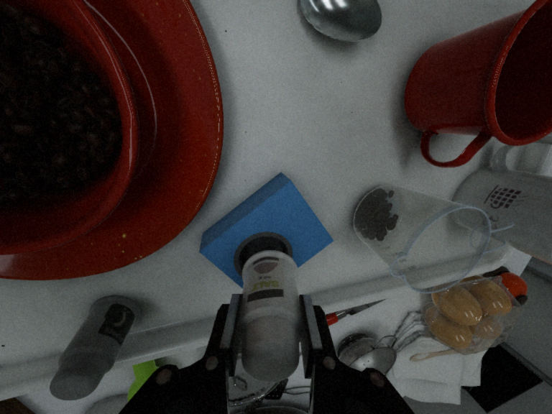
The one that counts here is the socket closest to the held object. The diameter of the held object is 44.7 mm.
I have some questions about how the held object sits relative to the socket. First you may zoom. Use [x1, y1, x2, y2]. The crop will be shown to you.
[220, 210, 410, 400]
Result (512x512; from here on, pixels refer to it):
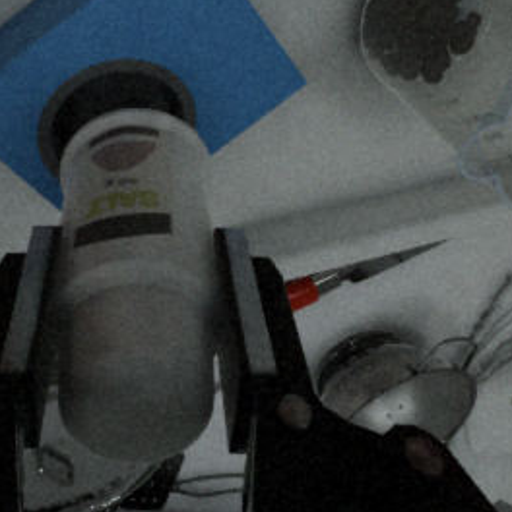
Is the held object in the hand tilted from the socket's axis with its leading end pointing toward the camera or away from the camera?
away
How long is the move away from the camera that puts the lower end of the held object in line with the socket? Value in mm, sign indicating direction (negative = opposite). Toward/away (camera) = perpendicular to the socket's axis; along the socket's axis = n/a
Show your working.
Leading end at (136, 170), socket at (119, 130)
Gap along the axis ≈ 26.6 mm
Pushed straight in, it lands at (120, 120)
Its miss has a component of 9.5 px toward the camera
Scale that way ≈ 2.41 px/mm
Offset = 9.5 / 2.41 = 3.9 mm
Final answer: +3.9
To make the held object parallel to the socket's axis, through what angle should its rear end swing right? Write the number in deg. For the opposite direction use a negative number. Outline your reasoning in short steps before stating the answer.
Leading end at (136, 170)
50 mm back along its center line: (136, 321)
If it were straight, that would be at (182, 317)
The difference has a component of 44.9 px left
At about 4.67 px/mm, that's 44.9 / 4.67 = 9.6 mm
Its rear end leans asin(9.6 / 50) = 11° that way, so its leading end points right
Final answer: +11
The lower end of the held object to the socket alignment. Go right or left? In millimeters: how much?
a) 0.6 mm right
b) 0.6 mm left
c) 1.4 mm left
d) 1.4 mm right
c
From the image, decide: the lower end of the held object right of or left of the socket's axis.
right
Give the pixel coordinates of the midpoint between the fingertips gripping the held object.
(136, 254)
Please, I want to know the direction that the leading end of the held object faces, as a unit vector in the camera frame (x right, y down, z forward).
[-0.03, -0.36, 0.93]
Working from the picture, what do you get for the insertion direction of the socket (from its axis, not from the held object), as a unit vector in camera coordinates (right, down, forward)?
[-0.23, -0.36, 0.90]
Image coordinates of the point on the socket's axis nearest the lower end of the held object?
(134, 181)
